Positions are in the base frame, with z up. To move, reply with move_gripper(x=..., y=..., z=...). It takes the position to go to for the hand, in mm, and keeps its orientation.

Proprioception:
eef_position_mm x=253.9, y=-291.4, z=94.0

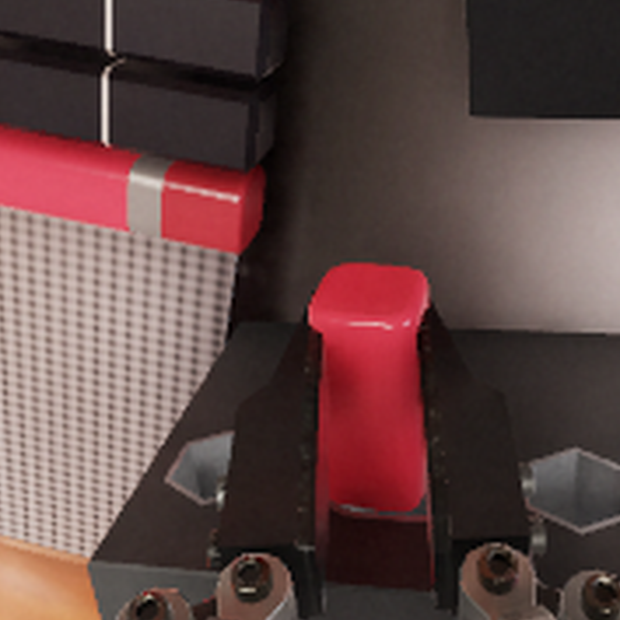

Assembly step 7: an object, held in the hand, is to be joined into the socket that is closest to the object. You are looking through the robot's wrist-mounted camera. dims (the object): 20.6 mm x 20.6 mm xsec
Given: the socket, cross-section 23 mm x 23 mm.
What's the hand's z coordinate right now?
94.0
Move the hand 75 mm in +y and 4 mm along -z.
move_gripper(x=253.9, y=-216.4, z=90.0)
